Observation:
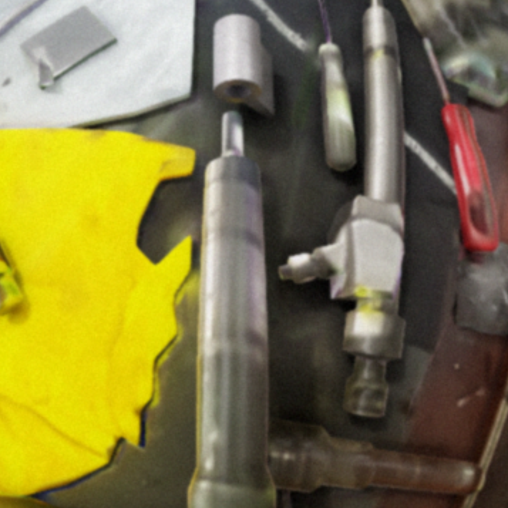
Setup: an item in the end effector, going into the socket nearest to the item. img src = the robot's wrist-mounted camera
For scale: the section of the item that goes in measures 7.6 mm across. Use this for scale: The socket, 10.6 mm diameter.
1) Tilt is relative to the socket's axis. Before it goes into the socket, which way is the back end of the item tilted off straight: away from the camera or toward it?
The back end is tilted 16° toward the camera.
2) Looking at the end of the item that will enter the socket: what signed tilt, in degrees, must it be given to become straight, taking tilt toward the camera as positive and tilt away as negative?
16°
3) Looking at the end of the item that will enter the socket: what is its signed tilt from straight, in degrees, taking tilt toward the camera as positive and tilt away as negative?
-16°
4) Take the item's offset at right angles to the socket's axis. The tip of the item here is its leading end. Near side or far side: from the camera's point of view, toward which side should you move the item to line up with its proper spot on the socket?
Far side
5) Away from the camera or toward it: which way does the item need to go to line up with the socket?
away
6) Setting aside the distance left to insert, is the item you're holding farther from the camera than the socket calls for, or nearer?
Nearer
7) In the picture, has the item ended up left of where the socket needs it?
Yes
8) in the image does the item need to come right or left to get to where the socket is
right
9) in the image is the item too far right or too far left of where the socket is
too far left
